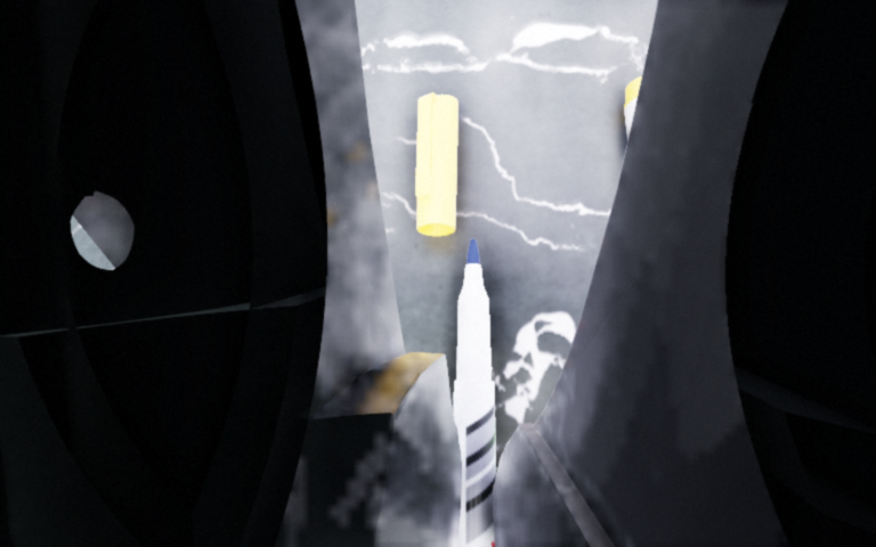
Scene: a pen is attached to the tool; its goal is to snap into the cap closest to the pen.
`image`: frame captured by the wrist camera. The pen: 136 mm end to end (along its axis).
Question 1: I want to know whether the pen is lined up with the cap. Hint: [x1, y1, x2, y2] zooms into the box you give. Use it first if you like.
[410, 180, 610, 380]
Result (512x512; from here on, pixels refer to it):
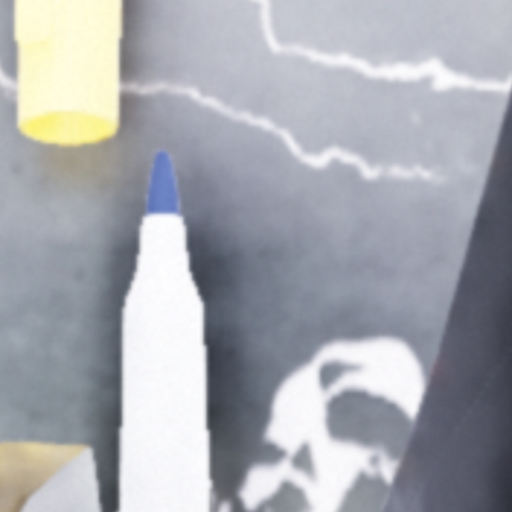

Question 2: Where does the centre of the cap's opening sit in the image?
[67, 128]

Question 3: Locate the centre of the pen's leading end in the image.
[162, 150]

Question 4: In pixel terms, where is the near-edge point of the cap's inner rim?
[65, 113]

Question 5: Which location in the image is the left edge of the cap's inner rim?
[25, 128]

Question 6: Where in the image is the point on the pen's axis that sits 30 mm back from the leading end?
[164, 441]

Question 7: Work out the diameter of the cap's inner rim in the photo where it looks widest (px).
85 px

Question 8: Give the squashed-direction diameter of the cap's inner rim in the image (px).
29 px

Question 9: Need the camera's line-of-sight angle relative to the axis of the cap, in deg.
70.4°

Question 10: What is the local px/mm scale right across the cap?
9.1

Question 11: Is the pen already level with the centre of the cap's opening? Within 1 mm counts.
No

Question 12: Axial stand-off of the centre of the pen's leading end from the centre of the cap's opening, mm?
3 mm

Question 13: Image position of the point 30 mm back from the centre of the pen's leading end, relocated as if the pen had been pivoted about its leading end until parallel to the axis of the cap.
[163, 441]

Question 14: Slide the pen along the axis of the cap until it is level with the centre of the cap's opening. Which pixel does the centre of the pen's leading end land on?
[162, 121]

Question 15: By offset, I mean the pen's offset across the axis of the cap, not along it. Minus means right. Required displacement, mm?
10 mm

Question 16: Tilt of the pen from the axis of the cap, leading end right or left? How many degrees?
Left, 0.1°
